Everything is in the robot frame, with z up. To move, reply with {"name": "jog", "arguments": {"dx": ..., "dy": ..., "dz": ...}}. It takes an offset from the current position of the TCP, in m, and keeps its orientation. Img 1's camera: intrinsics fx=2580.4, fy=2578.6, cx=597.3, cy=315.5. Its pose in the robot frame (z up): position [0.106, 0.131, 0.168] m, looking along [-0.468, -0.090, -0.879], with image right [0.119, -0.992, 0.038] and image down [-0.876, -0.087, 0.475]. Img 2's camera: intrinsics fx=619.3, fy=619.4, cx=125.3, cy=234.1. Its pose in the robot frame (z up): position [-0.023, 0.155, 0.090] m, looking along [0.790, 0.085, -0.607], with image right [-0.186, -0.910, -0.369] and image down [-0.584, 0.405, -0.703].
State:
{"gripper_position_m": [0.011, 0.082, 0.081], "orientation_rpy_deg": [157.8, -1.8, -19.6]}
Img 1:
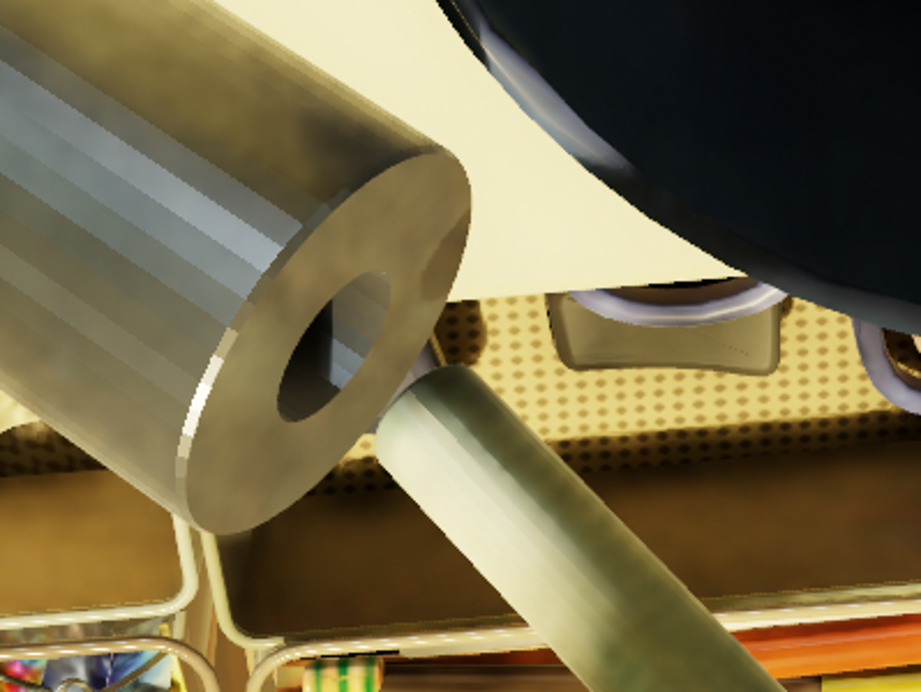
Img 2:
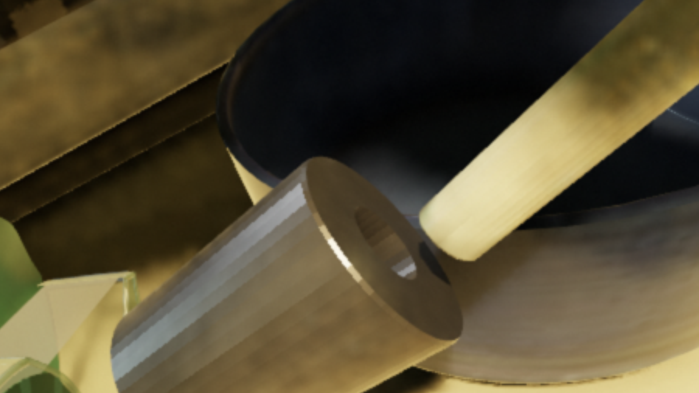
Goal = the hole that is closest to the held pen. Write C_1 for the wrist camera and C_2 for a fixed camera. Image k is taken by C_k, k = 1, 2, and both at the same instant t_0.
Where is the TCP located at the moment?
[0.011, 0.082, 0.081]
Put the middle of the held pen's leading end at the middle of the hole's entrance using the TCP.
{"name": "jog", "arguments": {"dx": 0.003, "dy": 0.006, "dz": -0.001}}
